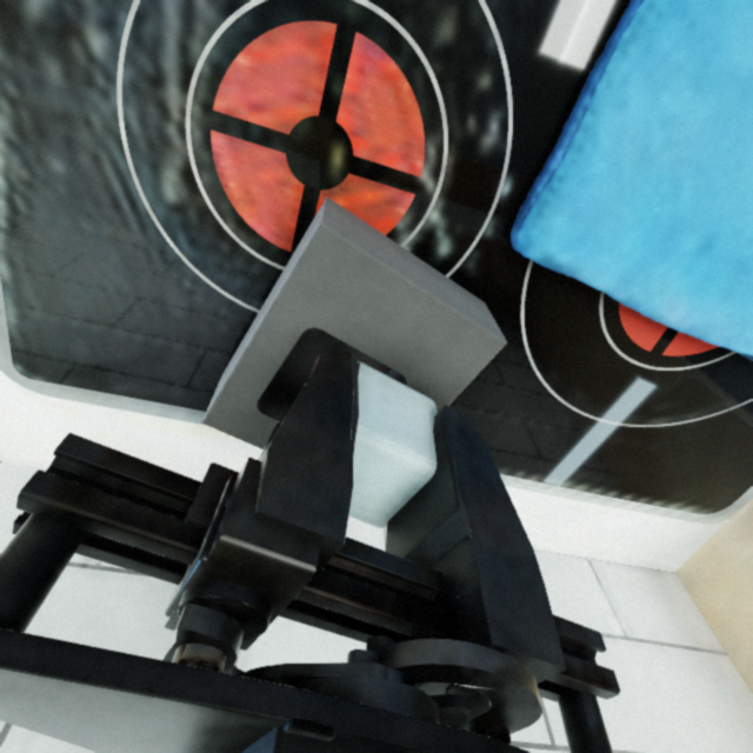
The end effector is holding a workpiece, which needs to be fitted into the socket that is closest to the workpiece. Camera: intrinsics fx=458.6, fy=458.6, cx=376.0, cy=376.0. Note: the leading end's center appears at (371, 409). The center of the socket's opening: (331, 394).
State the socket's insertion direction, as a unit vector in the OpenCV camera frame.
[-0.04, -0.55, 0.83]
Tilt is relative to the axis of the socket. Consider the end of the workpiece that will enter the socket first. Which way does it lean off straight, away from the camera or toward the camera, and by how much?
Toward the camera, 3.1°
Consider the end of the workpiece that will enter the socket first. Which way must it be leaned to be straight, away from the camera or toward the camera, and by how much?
Away from the camera, 3.1°
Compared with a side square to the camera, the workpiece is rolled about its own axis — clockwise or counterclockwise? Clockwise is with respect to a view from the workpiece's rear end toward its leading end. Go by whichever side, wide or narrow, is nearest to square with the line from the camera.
Clockwise
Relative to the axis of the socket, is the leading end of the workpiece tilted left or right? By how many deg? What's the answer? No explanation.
4.6 degrees right
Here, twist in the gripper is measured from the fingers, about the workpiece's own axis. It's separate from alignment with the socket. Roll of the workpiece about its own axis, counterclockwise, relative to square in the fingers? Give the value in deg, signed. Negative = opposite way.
-1.7
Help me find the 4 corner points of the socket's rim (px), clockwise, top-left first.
(309, 322), (412, 380), (349, 453), (252, 409)
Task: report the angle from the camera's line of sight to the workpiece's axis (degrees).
40.7
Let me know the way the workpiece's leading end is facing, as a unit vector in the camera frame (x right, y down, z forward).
[0.04, -0.59, 0.80]
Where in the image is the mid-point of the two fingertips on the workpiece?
(377, 418)
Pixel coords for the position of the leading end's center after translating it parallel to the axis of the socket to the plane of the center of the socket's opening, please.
(371, 399)
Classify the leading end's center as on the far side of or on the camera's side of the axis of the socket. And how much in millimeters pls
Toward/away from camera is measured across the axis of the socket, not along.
1.4 mm to the far side
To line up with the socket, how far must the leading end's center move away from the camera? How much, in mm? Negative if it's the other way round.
-1.4
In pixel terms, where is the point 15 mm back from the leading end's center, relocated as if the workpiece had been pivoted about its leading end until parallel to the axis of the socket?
(373, 450)
